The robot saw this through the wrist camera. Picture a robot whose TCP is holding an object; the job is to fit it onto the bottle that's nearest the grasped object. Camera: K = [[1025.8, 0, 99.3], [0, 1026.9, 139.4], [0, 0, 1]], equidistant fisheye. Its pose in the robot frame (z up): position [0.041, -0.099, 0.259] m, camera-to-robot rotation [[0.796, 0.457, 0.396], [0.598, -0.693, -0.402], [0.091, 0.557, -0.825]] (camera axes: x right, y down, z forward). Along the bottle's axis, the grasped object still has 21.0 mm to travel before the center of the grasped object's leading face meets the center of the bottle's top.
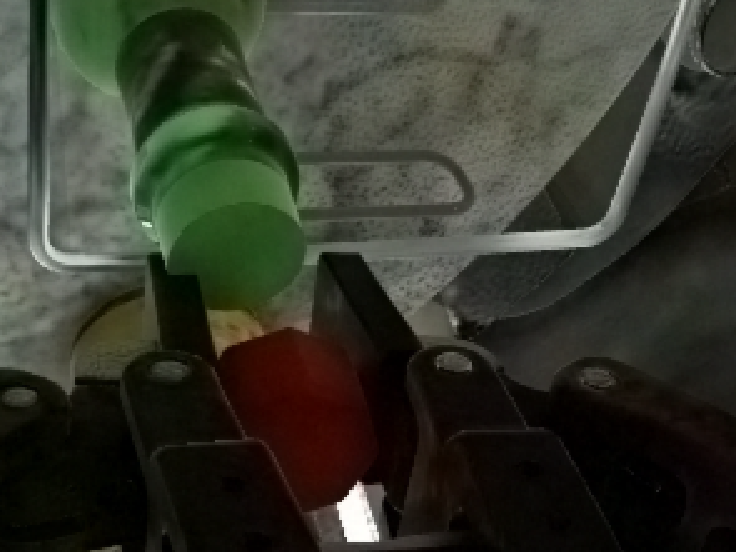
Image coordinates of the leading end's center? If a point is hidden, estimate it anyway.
[279, 398]
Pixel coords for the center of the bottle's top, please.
[237, 259]
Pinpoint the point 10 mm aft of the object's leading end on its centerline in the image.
[291, 443]
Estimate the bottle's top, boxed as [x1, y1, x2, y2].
[167, 202, 307, 312]
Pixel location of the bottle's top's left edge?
[168, 280]
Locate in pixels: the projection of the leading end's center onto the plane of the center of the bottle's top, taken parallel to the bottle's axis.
[250, 300]
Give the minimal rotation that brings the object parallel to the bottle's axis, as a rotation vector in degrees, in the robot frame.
[6, 10, 0]
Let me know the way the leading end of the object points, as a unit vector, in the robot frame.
[0.17, -0.11, -0.98]
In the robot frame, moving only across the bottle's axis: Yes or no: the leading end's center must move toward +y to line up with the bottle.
yes
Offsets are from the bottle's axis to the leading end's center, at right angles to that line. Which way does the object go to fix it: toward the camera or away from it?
Toward the camera, 9.2 mm.
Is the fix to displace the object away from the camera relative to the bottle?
No
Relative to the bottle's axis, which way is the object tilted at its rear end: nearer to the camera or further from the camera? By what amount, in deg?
nearer, 12°
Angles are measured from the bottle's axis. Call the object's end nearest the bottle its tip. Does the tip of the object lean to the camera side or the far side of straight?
It leans to the far side, by 12°.
